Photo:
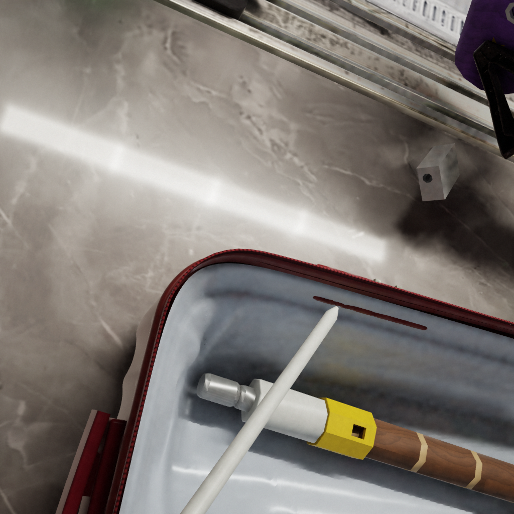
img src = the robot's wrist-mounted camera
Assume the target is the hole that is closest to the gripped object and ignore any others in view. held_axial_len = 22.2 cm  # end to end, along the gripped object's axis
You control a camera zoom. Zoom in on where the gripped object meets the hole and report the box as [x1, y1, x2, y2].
[284, 130, 514, 360]
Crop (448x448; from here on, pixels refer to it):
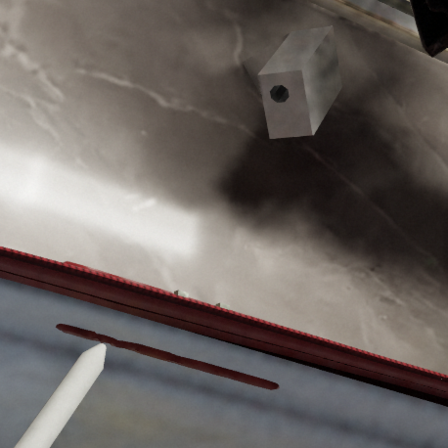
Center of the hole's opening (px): (279, 93)

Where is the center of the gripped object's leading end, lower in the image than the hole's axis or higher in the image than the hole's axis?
Higher

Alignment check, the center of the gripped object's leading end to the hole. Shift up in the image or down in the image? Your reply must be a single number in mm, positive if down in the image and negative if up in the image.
5.7
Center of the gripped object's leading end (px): (102, 346)
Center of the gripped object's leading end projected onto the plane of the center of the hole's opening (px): (290, 81)
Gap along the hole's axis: 183.5 mm

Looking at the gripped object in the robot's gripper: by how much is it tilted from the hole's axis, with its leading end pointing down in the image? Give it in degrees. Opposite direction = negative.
2

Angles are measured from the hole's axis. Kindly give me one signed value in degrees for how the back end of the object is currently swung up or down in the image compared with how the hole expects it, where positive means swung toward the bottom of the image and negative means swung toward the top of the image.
-2°

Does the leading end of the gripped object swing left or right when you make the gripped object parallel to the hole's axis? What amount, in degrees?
Right, 1°
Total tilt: 2°
